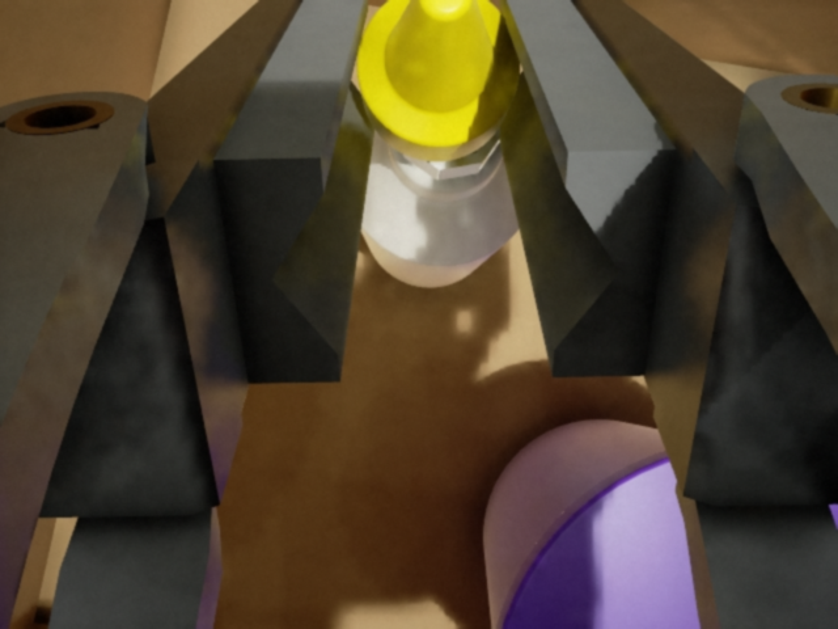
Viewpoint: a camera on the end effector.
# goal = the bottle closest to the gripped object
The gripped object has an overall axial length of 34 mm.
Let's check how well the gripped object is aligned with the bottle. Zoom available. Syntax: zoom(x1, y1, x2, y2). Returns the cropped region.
zoom(340, 0, 590, 250)
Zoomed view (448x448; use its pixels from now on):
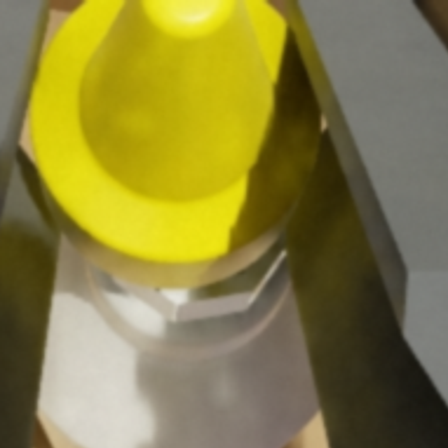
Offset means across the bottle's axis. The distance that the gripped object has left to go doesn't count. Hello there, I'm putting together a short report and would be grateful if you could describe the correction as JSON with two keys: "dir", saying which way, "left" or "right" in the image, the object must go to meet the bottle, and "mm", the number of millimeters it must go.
{"dir": "right", "mm": 2.1}
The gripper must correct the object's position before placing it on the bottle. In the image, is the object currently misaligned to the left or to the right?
To the left
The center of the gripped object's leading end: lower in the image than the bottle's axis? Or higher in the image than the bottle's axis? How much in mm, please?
3.3 mm higher
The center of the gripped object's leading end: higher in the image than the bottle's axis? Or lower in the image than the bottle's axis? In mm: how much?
3.3 mm higher
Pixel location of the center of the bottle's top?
(199, 203)
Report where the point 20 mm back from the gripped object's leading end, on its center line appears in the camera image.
(180, 71)
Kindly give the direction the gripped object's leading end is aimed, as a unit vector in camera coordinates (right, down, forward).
[-0.01, 0.01, 1.00]
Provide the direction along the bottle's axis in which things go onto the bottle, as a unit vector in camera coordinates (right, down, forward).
[-0.01, 0.01, 1.00]
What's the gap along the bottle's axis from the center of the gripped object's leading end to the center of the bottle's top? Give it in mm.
Hard to tell when looking along the axis: about 0 to 11 mm. A look from the side would help.
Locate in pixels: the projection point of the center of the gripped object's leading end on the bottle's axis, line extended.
(199, 202)
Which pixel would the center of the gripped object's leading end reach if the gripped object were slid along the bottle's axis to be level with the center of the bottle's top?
(171, 160)
